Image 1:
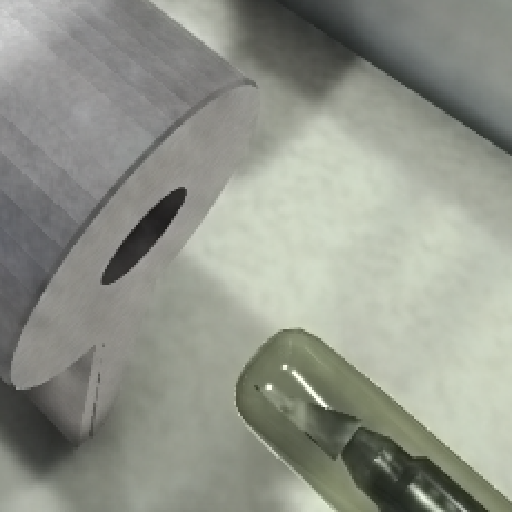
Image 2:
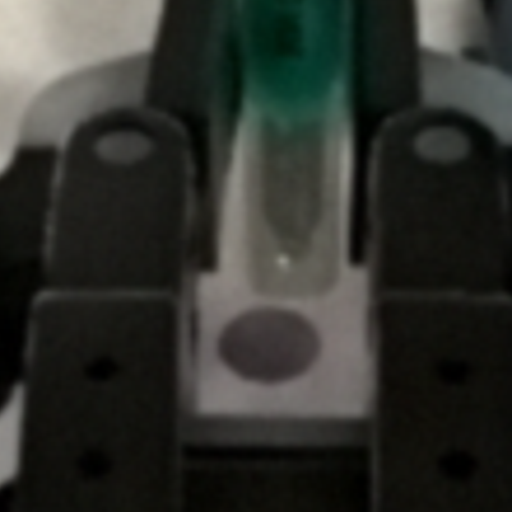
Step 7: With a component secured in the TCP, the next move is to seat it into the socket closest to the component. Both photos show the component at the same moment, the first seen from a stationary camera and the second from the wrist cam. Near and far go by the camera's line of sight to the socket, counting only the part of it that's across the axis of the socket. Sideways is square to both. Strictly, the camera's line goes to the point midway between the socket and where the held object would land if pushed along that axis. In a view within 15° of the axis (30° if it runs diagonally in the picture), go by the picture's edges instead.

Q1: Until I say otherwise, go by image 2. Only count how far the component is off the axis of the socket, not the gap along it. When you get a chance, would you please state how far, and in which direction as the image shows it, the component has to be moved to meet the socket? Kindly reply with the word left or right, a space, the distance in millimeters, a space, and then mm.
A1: left 3.6 mm
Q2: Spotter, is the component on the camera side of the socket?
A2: Yes
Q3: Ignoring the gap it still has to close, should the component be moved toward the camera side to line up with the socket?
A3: No
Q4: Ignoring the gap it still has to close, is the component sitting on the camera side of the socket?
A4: Yes
